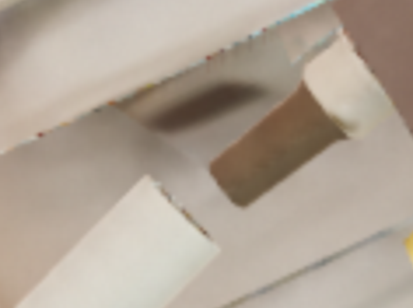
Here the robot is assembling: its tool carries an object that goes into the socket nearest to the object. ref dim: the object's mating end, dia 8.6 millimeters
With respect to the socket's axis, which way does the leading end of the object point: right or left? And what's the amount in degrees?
left, 7°

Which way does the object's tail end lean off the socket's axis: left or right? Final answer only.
right
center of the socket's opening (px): (183, 212)
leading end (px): (224, 188)
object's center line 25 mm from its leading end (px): (362, 79)
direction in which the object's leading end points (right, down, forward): [-0.78, 0.62, 0.12]
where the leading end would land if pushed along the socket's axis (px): (192, 220)
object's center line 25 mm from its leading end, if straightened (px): (348, 62)
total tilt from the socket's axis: 9°
